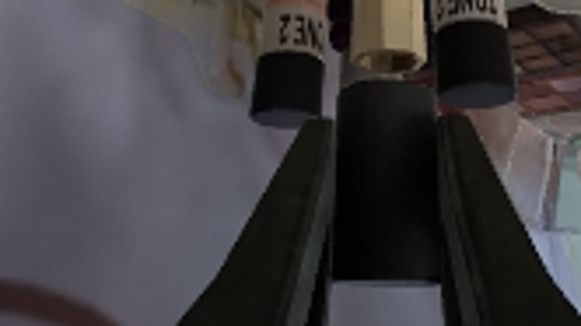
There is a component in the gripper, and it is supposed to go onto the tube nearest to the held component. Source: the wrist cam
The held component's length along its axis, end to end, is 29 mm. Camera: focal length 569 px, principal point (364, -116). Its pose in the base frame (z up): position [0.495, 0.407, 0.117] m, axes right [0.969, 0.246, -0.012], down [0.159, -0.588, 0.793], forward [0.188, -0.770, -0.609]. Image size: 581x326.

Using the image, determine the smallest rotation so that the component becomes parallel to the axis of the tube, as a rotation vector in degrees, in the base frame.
[0, 1, 0]
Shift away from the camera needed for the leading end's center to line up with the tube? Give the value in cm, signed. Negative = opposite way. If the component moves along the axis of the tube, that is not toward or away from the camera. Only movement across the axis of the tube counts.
-0.18
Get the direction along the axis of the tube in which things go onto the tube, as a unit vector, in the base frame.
[0.00, 0.00, -1.00]
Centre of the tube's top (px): (388, 62)
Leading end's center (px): (386, 94)
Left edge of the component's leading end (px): (336, 94)
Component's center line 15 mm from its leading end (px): (386, 183)
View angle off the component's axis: 72°
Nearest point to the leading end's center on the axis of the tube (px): (389, 91)
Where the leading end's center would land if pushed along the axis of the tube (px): (386, 66)
